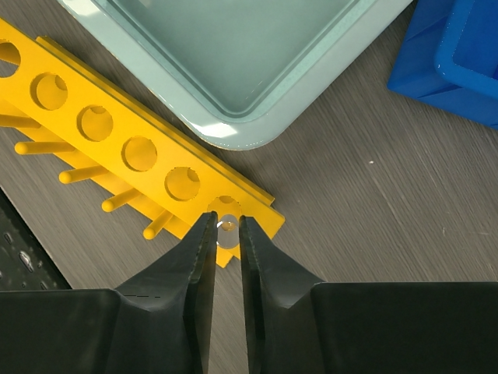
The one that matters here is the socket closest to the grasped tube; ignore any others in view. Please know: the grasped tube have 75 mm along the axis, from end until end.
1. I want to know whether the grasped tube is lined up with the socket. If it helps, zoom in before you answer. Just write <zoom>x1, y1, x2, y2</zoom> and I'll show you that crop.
<zoom>180, 170, 280, 270</zoom>
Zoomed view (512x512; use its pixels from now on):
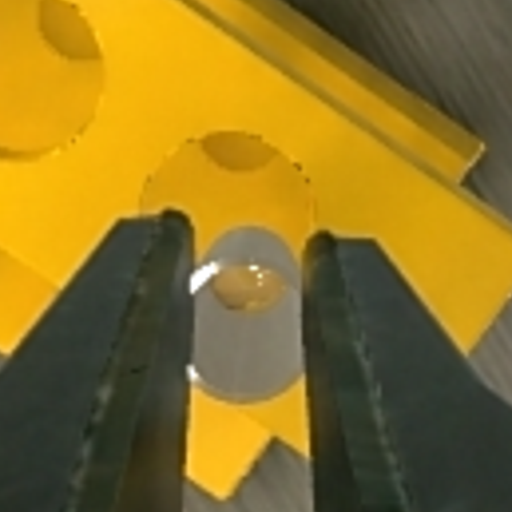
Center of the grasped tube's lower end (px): [249, 270]
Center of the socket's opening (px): [228, 220]
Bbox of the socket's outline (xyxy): [140, 134, 315, 305]
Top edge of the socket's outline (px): [227, 133]
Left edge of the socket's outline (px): [139, 221]
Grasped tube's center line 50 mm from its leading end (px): [246, 304]
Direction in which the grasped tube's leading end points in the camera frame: [-0.05, 0.04, 1.00]
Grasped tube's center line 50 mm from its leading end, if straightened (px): [240, 391]
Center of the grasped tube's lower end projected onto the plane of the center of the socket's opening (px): [250, 264]

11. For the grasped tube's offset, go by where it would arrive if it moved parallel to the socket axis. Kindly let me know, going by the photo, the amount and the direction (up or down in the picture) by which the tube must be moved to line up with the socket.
Up, 6 mm

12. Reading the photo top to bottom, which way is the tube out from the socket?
Toward the bottom

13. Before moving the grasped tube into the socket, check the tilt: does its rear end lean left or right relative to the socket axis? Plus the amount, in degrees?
Right, 1°

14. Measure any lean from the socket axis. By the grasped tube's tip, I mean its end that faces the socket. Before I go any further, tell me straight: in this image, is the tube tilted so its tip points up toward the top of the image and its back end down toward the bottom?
No

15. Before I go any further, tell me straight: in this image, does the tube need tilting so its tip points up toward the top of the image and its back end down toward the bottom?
Yes
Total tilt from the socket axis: 10°
